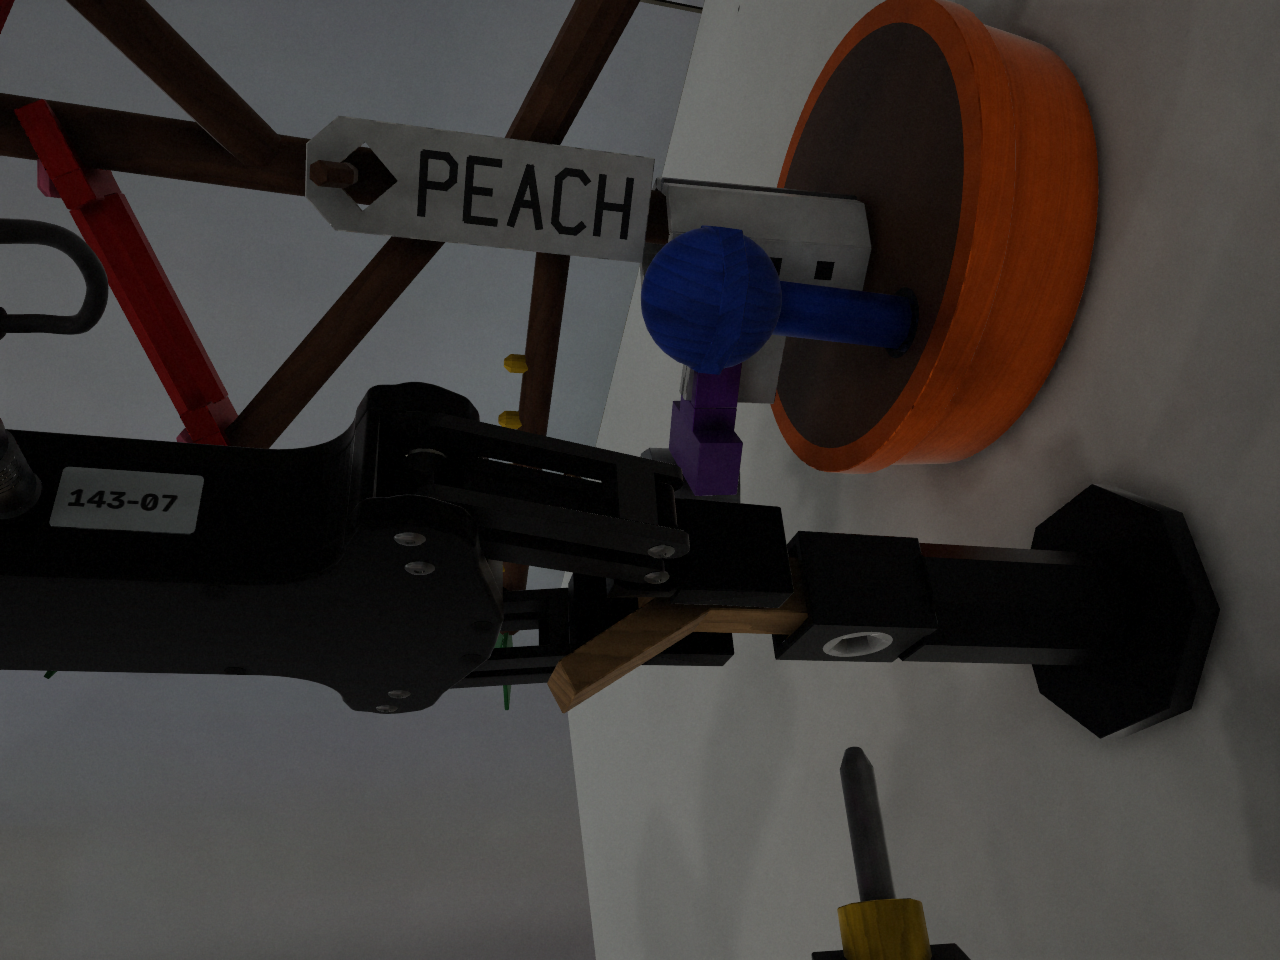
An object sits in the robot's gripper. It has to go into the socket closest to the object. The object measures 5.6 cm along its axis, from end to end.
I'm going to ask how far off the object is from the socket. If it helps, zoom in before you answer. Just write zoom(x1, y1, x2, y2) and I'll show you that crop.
zoom(690, 550, 1100, 960)
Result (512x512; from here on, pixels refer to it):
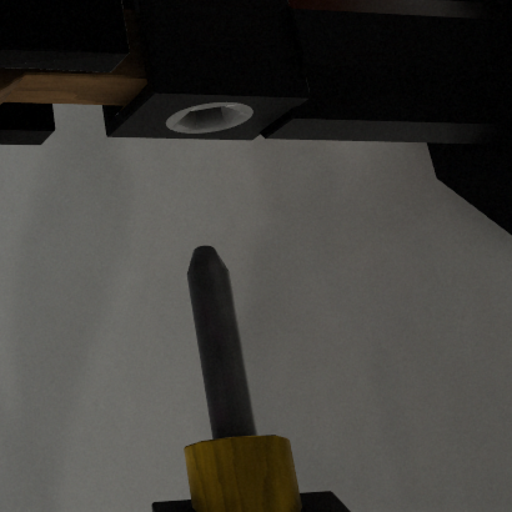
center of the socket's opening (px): x=209, y=118
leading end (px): x=203, y=247
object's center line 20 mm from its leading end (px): x=226, y=382
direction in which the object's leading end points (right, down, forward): [-0.06, -0.86, 0.50]
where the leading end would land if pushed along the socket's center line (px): x=182, y=128
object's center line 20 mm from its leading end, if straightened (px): x=227, y=382
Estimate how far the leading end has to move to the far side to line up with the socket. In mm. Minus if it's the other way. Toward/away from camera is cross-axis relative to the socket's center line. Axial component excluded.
-3
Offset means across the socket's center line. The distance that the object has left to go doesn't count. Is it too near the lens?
No
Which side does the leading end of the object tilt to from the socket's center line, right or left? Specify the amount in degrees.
0.6° right
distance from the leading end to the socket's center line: 5 mm
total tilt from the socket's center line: 0.8°
